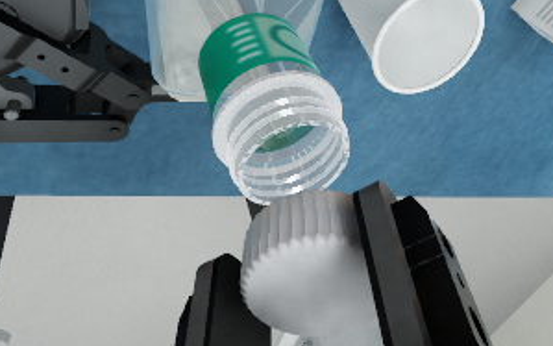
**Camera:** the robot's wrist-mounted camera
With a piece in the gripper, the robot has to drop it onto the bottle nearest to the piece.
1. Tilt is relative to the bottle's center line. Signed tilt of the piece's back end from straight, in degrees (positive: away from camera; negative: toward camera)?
-11°
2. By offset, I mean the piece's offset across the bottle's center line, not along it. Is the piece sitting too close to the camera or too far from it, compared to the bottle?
Too far
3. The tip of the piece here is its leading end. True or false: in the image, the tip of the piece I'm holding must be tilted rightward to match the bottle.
False
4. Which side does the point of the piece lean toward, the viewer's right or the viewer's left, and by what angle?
The viewer's right, 15°
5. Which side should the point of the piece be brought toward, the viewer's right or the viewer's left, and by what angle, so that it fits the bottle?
The viewer's left, 15°
